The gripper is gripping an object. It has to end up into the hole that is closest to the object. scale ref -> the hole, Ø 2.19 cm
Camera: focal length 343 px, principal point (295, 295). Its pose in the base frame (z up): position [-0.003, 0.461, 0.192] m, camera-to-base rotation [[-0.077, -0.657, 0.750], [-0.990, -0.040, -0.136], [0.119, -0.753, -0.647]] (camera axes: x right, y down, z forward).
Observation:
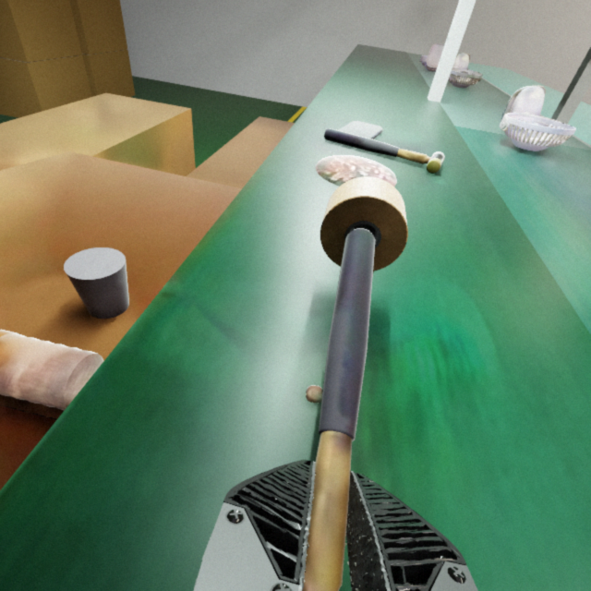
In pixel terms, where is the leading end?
(360, 237)
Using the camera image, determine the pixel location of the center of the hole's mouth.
(362, 237)
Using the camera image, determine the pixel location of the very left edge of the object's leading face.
(347, 237)
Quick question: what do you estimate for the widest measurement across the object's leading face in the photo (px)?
26 px
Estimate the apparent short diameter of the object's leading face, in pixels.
21 px
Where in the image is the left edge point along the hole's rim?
(347, 236)
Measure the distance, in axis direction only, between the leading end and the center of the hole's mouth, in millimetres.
7.6 mm
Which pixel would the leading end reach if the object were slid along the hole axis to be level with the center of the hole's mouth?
(361, 232)
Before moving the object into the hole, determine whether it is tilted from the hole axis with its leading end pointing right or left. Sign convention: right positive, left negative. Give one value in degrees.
+1
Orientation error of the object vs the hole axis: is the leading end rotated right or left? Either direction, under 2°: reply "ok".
ok
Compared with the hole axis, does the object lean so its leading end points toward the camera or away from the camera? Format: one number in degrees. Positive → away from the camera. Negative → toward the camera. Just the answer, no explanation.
-8
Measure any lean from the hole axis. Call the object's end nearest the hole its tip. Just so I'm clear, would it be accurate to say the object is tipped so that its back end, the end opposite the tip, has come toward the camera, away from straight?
No
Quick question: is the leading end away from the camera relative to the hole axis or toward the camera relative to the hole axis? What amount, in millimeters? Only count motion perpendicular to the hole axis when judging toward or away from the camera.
toward, 3.7 mm
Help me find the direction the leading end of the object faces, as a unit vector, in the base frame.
[0.96, -0.26, 0.14]
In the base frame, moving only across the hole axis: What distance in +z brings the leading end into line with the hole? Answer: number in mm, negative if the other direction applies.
-3.4
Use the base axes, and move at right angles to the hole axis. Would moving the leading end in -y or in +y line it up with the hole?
-y
